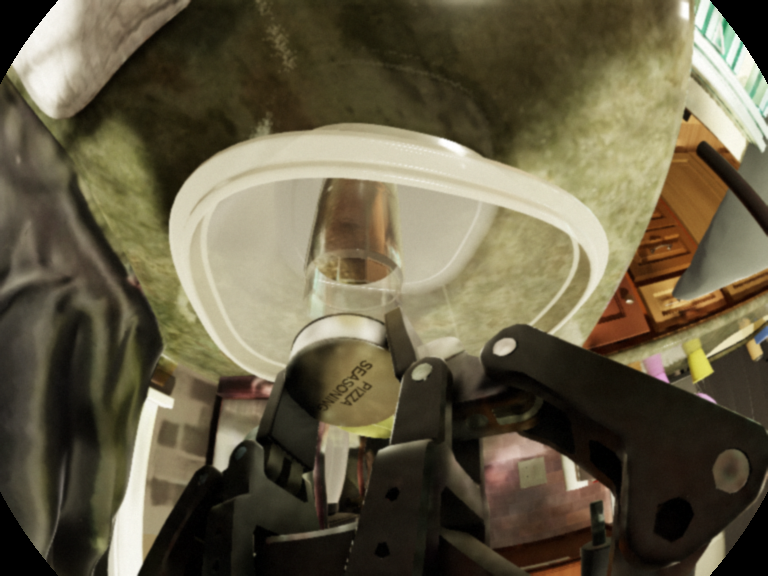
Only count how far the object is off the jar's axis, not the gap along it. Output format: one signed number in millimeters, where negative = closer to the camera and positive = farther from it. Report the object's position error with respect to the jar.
9.9
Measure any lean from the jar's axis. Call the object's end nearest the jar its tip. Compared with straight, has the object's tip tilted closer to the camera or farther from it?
Farther from the camera.
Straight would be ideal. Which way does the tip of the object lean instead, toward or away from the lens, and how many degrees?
Away from the lens, 28°
